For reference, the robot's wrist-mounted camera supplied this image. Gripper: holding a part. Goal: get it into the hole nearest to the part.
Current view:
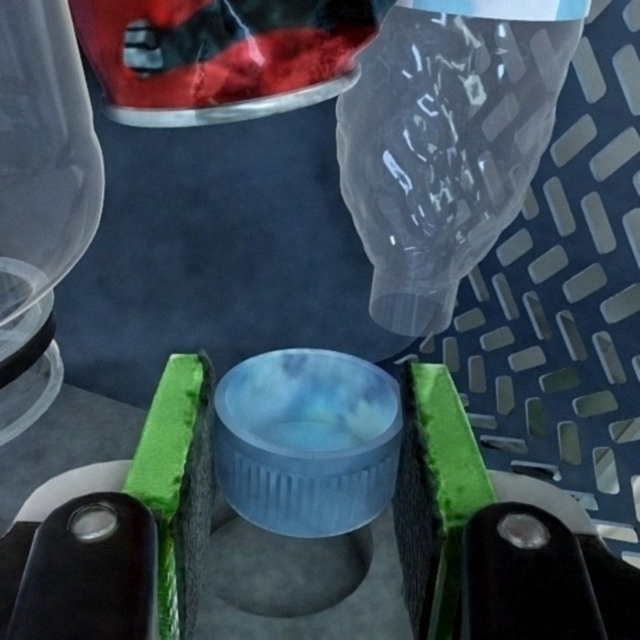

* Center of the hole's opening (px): (282, 538)
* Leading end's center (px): (306, 477)
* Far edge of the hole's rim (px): (287, 475)
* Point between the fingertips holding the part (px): (308, 414)
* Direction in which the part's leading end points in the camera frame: [-0.06, 0.88, 0.47]
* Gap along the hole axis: 2.11 cm
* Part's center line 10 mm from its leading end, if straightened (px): (310, 430)
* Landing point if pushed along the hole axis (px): (299, 564)

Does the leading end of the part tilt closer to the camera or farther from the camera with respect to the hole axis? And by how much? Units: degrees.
1 degree closer

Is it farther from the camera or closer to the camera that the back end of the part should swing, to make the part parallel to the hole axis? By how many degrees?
1 degree closer

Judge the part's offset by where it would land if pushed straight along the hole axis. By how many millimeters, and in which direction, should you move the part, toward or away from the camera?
6.1 mm away from the camera

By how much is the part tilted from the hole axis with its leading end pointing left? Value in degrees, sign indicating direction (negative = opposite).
0
